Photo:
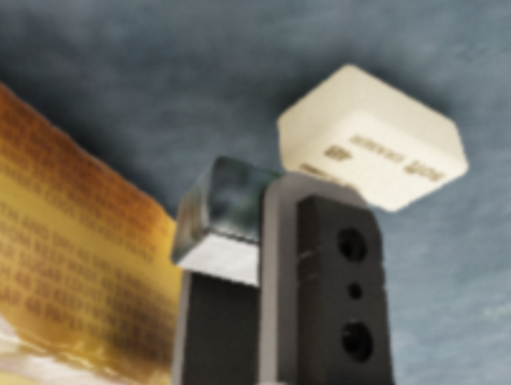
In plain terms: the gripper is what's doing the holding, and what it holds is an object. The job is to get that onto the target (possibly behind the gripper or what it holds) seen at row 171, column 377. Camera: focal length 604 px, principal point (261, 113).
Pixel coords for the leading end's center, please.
(272, 197)
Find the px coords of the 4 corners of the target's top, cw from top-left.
(279, 170), (358, 115), (471, 172), (392, 215)
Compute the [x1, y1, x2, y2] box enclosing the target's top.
[279, 115, 471, 215]
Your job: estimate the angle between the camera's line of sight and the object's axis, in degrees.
64.7°
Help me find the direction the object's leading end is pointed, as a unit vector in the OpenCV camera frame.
[0.11, -0.83, 0.55]
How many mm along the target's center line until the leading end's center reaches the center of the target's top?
8 mm
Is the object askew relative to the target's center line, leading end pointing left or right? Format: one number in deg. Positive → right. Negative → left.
9.5
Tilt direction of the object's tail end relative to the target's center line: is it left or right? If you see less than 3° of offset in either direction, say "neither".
left
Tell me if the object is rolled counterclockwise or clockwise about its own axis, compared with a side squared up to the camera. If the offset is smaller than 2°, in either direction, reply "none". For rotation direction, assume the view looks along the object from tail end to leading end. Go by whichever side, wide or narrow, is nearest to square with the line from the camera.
clockwise
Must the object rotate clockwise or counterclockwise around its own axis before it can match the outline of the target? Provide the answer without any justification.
clockwise
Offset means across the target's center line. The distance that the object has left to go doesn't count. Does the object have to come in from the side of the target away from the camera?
No
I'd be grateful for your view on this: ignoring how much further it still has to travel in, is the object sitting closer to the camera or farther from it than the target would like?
closer
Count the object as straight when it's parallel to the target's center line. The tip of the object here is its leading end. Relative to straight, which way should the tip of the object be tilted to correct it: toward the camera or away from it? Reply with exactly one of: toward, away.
away
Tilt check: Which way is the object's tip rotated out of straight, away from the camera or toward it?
The tip is rotated 3.2° toward the camera.
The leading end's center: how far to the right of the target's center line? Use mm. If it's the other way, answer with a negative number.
-25
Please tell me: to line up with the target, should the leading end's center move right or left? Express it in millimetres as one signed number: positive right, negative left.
25
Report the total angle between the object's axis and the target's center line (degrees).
10.0°
